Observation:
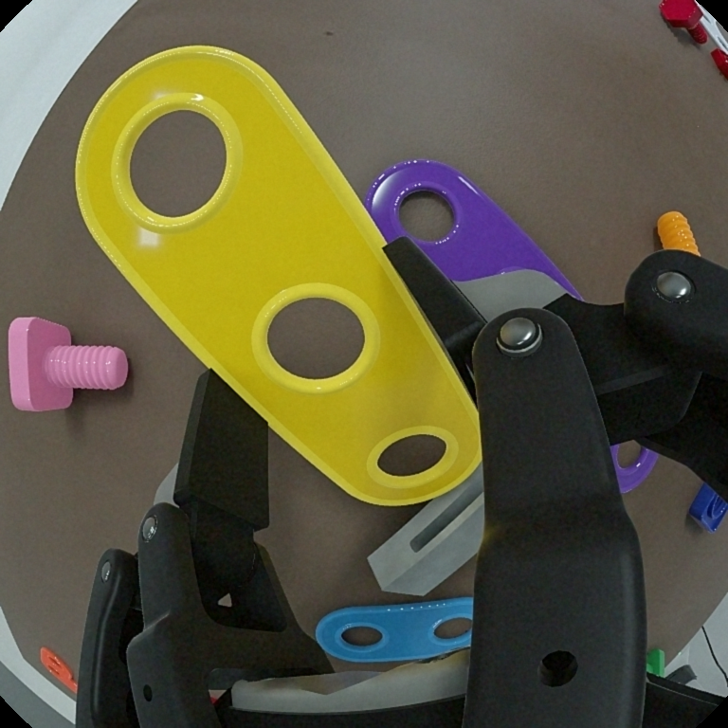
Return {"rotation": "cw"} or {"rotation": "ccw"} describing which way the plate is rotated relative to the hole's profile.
{"rotation": "cw"}
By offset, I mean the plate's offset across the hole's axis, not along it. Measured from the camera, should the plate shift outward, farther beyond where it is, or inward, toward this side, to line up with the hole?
Inward
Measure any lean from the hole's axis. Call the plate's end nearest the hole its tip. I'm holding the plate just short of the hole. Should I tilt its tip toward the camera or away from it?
Toward the camera.
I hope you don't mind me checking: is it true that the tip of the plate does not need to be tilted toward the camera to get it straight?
No
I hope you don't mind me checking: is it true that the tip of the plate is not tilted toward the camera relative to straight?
Yes
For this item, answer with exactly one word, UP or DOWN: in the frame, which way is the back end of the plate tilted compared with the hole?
UP
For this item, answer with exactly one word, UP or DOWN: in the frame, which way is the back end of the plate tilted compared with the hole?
UP
